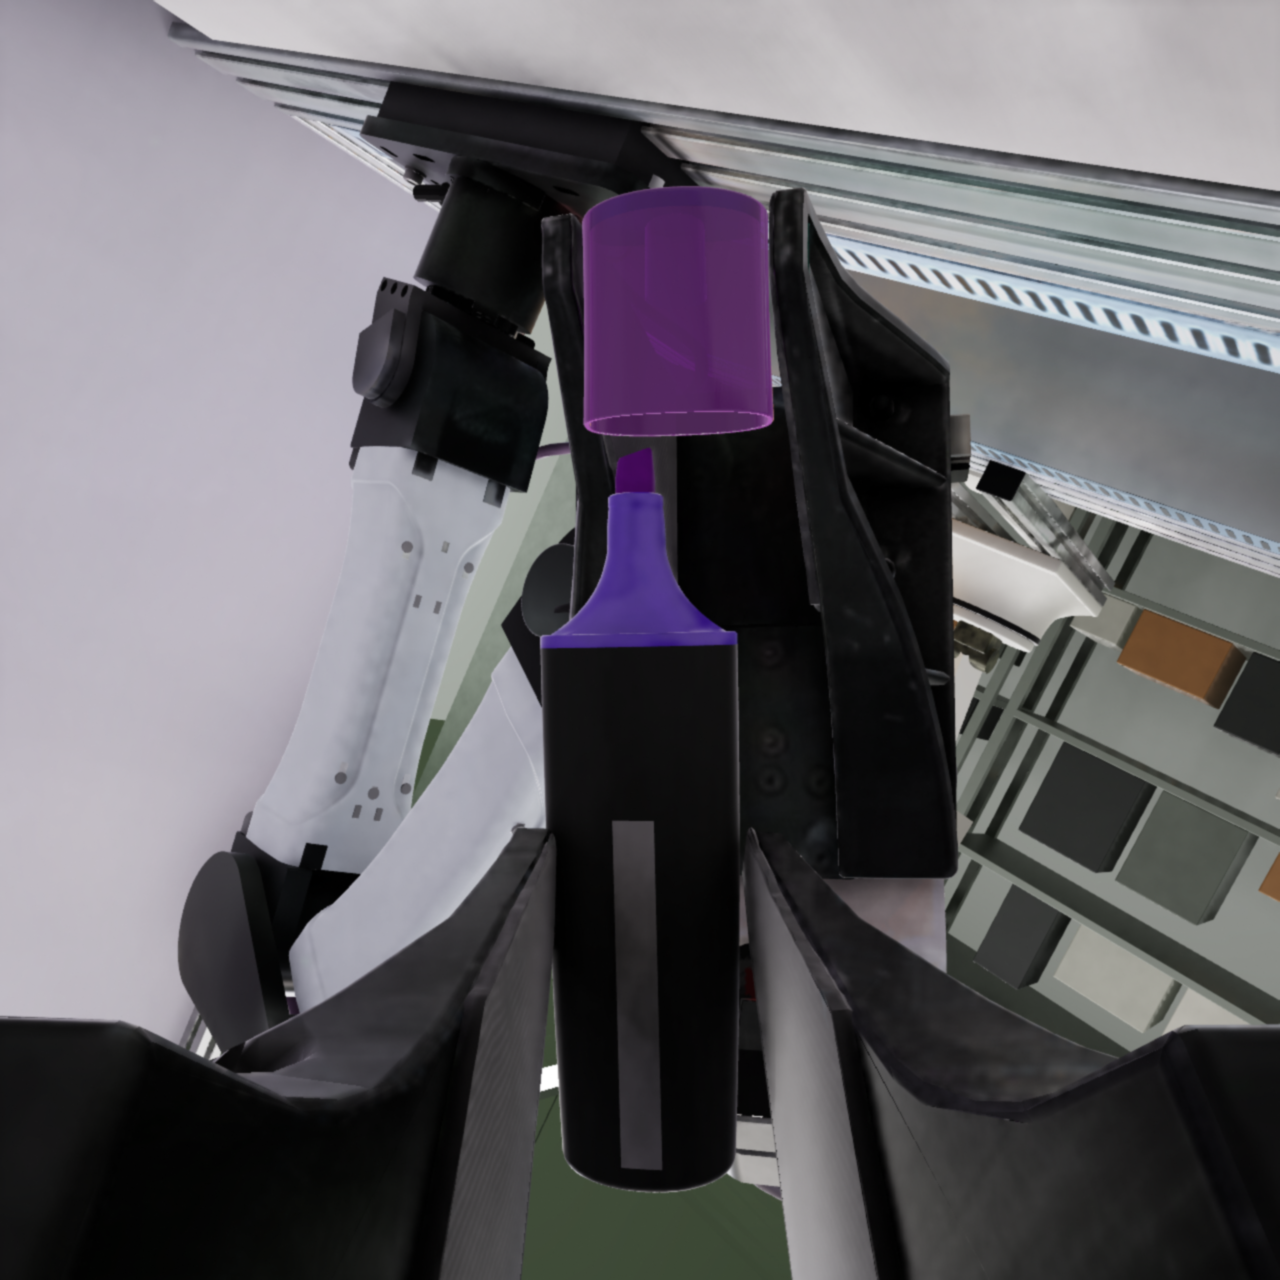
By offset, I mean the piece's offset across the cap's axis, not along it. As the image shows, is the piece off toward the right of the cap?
No
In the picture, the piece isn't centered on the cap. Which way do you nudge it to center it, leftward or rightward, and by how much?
Rightward, 6 mm
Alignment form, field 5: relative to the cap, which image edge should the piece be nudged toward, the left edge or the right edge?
Right edge
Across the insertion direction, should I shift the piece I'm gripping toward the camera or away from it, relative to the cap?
I should shift it away from the camera.
